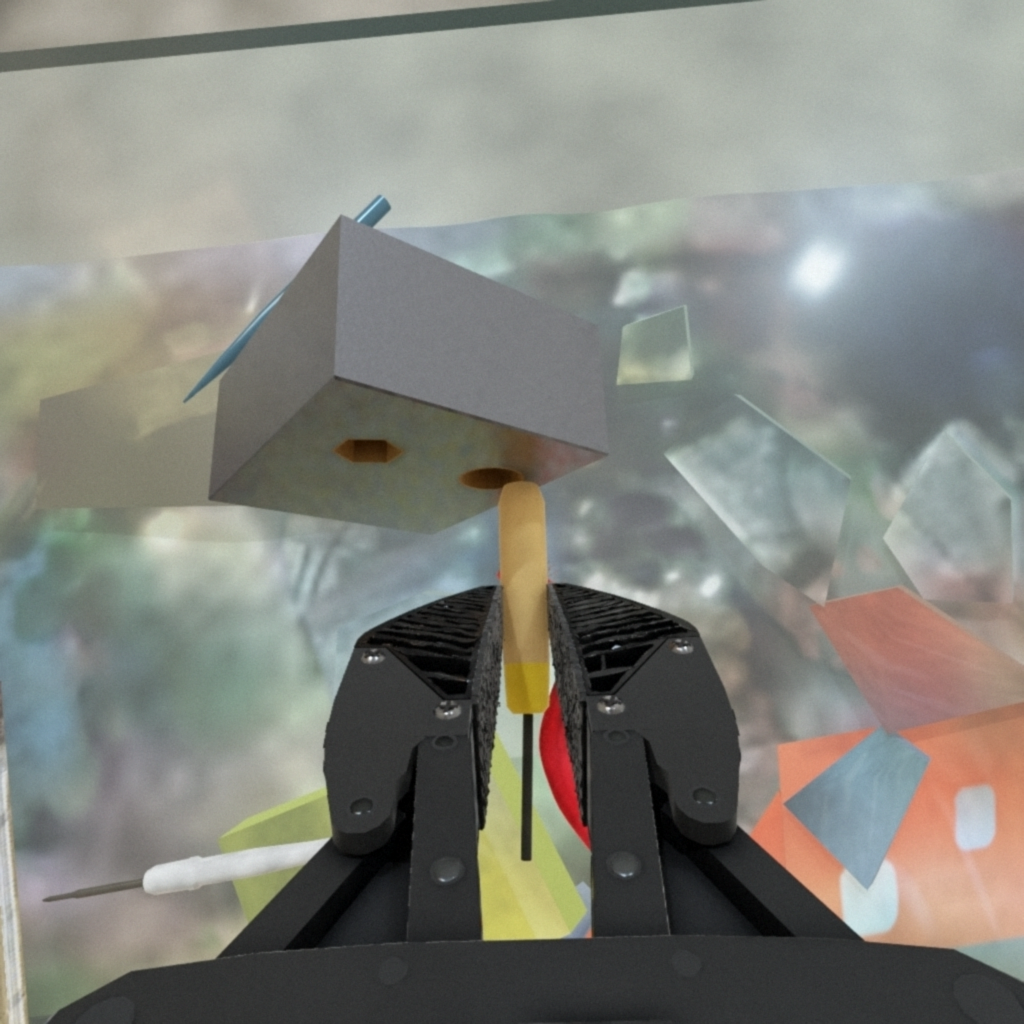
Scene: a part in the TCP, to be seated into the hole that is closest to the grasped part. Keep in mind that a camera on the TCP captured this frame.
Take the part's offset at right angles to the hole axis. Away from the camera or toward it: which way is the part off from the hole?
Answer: away
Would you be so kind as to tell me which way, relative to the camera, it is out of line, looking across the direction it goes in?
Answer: Away from the camera
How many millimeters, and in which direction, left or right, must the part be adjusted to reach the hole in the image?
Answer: 8.3 mm, left
